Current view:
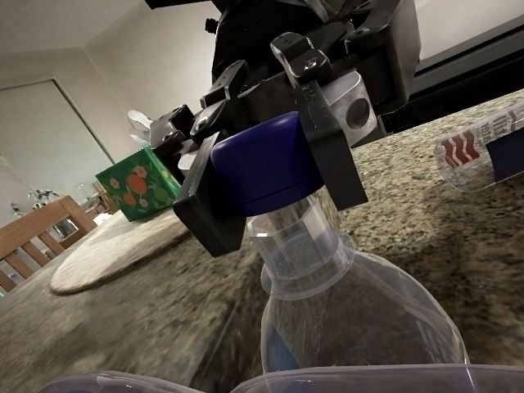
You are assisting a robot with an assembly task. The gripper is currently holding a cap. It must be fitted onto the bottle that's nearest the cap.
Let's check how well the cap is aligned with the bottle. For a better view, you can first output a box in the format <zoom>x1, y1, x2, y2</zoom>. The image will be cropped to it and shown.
<zoom>200, 70, 360, 230</zoom>
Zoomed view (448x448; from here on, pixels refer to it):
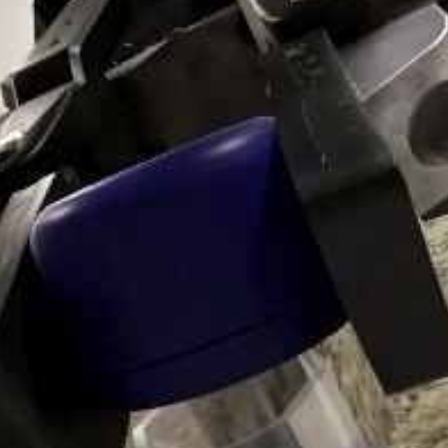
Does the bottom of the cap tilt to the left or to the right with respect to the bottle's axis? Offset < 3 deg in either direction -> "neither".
Left
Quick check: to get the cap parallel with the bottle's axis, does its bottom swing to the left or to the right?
Right
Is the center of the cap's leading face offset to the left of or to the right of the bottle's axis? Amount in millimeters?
3 mm right
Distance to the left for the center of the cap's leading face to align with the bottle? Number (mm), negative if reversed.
+3
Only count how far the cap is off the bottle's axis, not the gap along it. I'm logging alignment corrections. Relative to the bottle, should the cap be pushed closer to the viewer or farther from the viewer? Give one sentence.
It should be pushed farther from the viewer.
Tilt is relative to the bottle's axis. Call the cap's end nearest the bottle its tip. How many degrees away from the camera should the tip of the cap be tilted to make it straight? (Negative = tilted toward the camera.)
8°
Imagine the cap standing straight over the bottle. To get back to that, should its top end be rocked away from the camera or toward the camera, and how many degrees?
Toward the camera, 8 degrees.
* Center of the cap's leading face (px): (228, 348)
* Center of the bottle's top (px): (224, 400)
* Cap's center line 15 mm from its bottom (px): (173, 214)
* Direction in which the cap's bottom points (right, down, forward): [0.38, 0.90, 0.20]
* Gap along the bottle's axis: 6 mm
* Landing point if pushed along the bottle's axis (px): (251, 392)
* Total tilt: 9 deg
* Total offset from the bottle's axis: 3 mm
